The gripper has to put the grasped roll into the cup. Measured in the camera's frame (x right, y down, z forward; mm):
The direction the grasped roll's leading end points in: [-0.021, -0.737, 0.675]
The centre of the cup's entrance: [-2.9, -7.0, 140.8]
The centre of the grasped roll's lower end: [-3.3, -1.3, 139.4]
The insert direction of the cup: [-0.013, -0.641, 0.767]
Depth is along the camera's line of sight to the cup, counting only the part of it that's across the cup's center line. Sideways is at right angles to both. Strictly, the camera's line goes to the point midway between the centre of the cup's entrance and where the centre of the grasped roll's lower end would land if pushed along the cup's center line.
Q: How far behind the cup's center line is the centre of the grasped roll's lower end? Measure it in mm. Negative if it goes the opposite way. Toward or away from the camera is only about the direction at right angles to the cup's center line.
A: +3
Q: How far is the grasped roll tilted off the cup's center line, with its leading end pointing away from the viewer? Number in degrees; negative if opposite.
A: -7.6
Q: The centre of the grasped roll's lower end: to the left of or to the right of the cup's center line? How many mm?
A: 0 mm
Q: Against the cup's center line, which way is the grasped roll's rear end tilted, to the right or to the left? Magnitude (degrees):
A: Right, 0.6°
